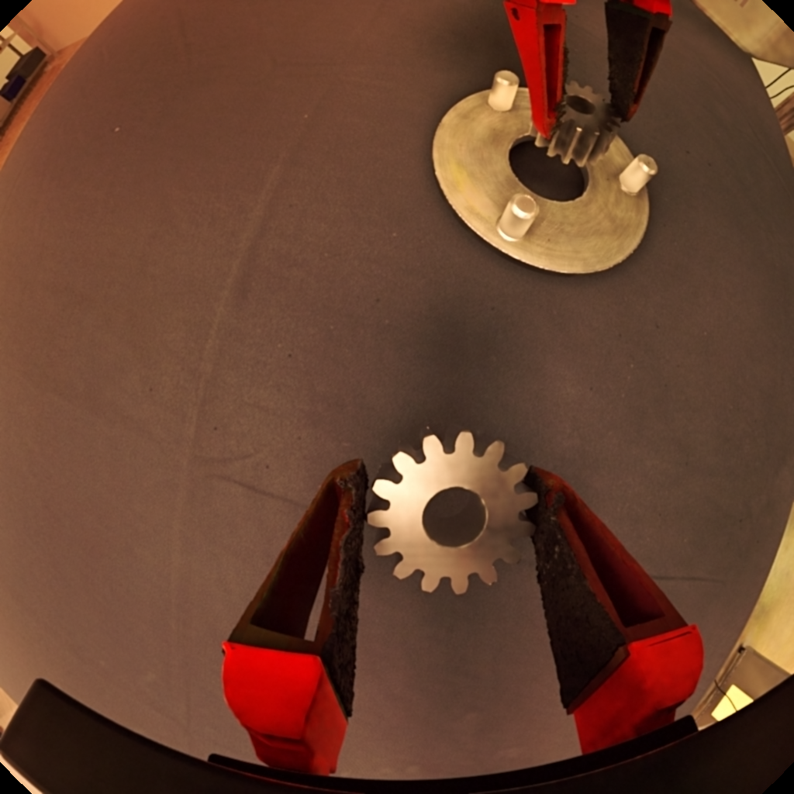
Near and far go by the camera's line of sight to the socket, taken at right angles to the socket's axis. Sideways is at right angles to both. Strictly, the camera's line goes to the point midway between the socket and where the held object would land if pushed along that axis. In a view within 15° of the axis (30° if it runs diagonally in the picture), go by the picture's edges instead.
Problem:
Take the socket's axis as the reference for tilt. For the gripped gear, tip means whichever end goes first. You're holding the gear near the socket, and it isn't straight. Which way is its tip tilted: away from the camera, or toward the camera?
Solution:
toward
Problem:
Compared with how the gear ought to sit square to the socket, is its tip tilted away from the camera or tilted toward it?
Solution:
Toward it
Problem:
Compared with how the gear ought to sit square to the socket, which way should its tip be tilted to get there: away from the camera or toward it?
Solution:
Away from the camera
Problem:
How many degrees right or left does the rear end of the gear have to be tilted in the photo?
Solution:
6° right.
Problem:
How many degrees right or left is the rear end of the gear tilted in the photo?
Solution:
6° left.
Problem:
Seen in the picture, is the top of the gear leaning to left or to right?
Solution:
left
